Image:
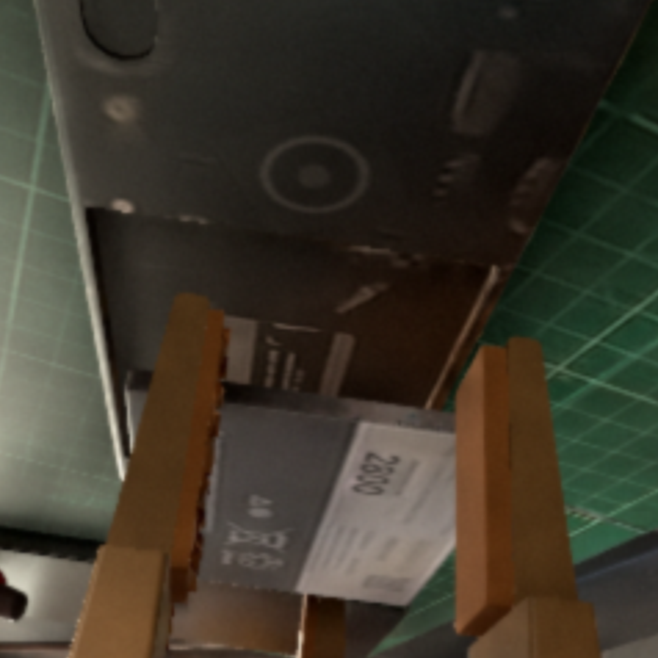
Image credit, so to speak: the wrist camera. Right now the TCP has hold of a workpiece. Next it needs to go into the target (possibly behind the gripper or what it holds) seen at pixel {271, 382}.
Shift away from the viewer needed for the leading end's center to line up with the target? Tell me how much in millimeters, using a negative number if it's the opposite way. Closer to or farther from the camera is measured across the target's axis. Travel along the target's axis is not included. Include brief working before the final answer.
Leading end at [299, 505], target at [271, 382]
Gap along the axis ≈ 22.8 mm
Pushed straight in, it lands at [311, 398]
Its miss has a component of 10.8 px away from the viewer
Scale that way ≈ 2.8 px/mm
Offset = 10.8 / 2.8 = 3.9 mm
Answer: -3.9
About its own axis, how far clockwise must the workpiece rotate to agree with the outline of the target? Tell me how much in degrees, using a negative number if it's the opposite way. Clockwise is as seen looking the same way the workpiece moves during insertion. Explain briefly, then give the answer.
Across its leading end, its midline runs from [138, 482] to [458, 526]
Matched to the target, that would run from [138, 484] to [459, 525]
So it's rolled about 1° clockwise
Answer: -1
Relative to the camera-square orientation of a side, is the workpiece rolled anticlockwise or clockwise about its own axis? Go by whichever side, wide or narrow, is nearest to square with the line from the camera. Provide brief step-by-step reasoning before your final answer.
Across its leading end, its midline runs from [138, 482] to [458, 526]
Square to the camera, that would run from [139, 489] to [462, 521]
So it's rolled about 5° clockwise
Answer: Clockwise
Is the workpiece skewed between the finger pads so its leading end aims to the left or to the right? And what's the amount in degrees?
Can't tell exactly from this view: somewhere between 18° left and 14° right. A closer look or another angle would help.
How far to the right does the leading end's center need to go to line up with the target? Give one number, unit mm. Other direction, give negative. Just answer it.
-7.9
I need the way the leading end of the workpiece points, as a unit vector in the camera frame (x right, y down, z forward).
[0.10, -0.90, 0.42]
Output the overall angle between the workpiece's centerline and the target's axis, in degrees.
1
